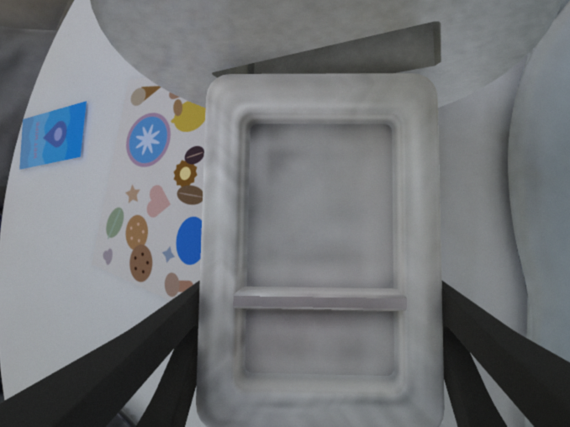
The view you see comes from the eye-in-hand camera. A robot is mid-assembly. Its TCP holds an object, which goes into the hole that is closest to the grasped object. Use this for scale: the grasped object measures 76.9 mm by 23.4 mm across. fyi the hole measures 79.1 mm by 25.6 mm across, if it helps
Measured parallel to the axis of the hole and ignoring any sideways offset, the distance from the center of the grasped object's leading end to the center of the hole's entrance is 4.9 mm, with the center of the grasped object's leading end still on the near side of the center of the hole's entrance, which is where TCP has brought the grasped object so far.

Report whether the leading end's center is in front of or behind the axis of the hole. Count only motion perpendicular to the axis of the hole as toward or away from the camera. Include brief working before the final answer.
Leading end at (320, 85), hole at (321, 69)
Gap along the axis ≈ 4.9 mm
Pushed straight in, it lands at (320, 72)
Its miss has a component of 3.7 px away from the viewer
Scale that way ≈ 1.36 px/mm
Offset = 3.7 / 1.36 = 2.7 mm
Answer: Behind
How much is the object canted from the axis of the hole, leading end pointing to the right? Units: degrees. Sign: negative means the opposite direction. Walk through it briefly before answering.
Leading end at (320, 85)
50 mm back along its center line: (320, 222)
If it were straight, that would be at (320, 223)
The difference has a component of 0.5 px to the left
At about 2.86 px/mm, that's 0.5 / 2.86 = 0.2 mm
Its rear end leans asin(0.2 / 50) = 0° that way
Answer: 0
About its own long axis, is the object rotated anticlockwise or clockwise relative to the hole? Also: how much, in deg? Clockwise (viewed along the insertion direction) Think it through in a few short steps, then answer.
Across its leading end, its midline runs from (226, 85) to (417, 85)
Matched to the hole, that would run from (241, 97) to (422, 69)
So it's rolled about 21° clockwise
Answer: Clockwise, 21°
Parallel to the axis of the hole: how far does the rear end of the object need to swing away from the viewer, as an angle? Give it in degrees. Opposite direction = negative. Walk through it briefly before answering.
If it were straight, the object would be seen about 65° from end-on
It's seen about 68° from end-on
Its rear end leans 68 - 65 = 3° away from the viewer, so its leading end points toward the viewer
Answer: -3
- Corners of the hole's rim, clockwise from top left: (209, 73), (440, 19), (441, 64), (249, 98)
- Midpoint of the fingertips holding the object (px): (319, 292)
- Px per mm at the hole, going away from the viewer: 1.4
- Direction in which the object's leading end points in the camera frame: [0.01, -1.00, 0.07]
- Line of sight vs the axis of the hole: 62°
